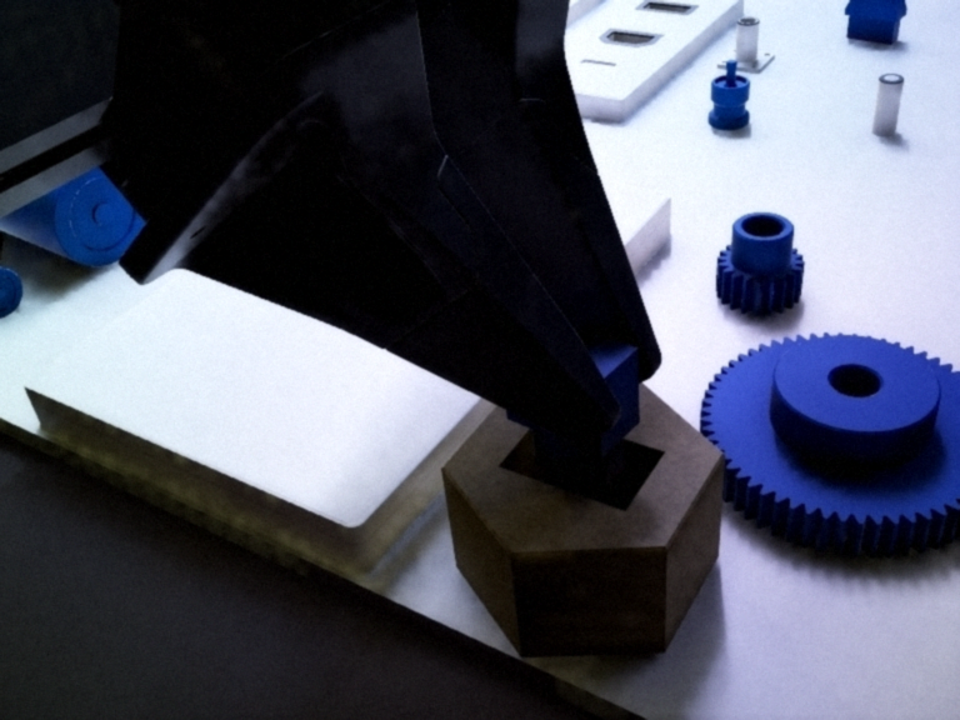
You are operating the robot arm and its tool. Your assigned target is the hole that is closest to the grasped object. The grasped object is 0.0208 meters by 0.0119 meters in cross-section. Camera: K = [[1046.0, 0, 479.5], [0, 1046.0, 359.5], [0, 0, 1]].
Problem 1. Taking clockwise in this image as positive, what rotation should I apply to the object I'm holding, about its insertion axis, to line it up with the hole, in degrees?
-8°
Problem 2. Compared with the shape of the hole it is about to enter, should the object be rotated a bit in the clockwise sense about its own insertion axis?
No
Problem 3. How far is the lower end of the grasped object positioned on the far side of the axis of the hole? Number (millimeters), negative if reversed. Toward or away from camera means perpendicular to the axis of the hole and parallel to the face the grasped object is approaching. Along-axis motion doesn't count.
-1.9
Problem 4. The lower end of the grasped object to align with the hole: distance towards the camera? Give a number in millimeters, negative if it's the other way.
-1.9
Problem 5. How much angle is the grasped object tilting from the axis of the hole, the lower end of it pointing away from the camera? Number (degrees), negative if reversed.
-2
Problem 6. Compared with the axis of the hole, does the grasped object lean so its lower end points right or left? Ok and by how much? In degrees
1 degree right
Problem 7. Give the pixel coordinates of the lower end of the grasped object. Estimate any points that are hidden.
[575, 463]
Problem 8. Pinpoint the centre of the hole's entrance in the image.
[581, 459]
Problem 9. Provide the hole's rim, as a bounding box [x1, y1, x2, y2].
[498, 413, 665, 511]
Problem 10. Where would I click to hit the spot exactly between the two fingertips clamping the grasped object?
[620, 403]
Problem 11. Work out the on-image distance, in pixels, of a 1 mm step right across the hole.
5.4
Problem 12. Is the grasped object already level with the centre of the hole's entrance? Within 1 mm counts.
yes
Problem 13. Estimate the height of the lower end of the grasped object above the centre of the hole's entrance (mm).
0.7
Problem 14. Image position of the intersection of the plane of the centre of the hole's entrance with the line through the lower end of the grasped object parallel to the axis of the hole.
[575, 466]
